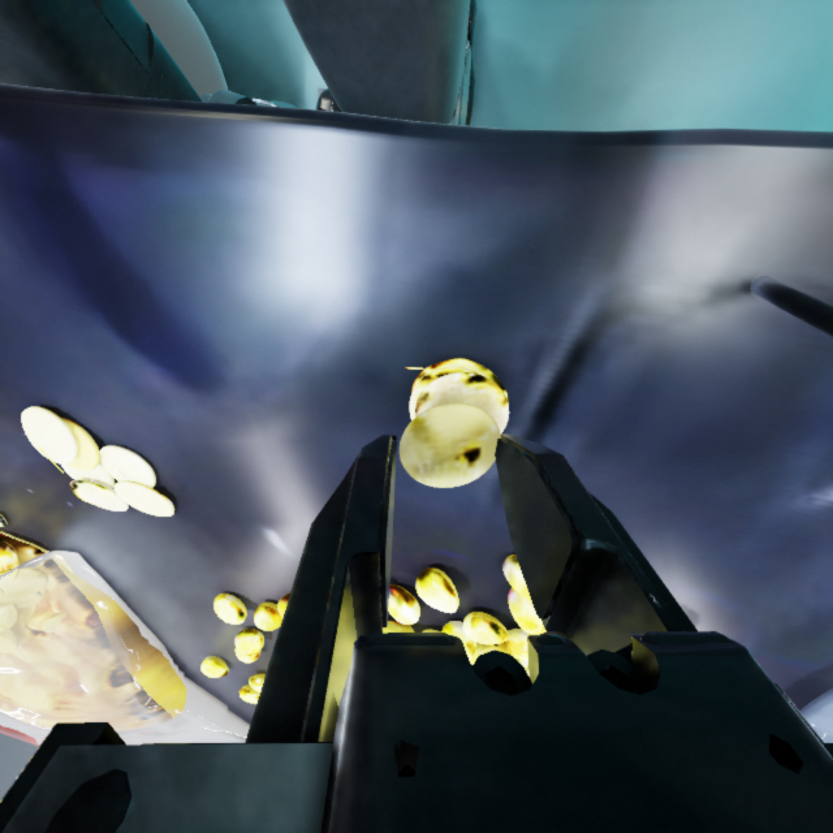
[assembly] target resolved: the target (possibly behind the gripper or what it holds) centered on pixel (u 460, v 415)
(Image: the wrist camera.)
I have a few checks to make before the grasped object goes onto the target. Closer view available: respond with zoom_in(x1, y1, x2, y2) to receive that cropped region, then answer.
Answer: zoom_in(340, 300, 550, 510)
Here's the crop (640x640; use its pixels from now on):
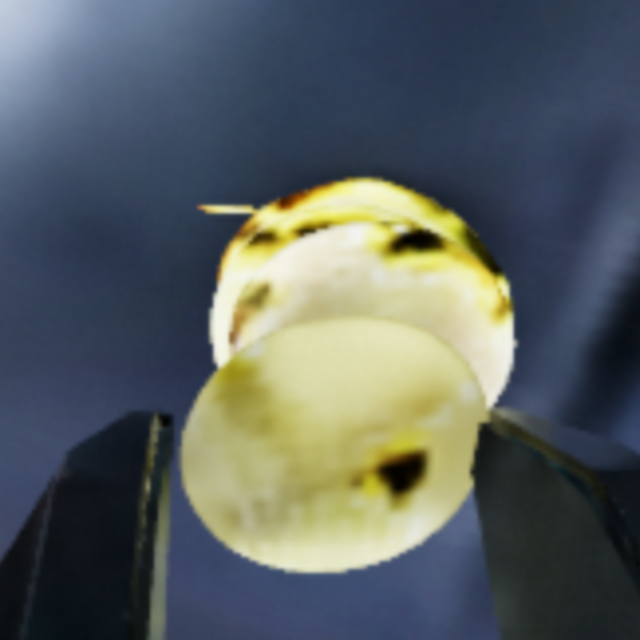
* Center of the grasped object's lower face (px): (332, 440)
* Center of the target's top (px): (365, 352)
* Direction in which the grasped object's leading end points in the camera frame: [-0.12, -0.52, 0.85]
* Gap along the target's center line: 16 mm
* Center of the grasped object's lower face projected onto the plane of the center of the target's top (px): (345, 361)

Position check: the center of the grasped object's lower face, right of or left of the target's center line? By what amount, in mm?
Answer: 2 mm left

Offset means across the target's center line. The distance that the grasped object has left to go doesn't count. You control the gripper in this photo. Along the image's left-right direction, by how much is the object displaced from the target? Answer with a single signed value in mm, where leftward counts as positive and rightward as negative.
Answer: +2 mm

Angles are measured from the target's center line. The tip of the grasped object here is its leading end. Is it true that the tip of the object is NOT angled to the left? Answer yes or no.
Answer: no

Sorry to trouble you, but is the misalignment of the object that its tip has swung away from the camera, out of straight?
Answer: Yes
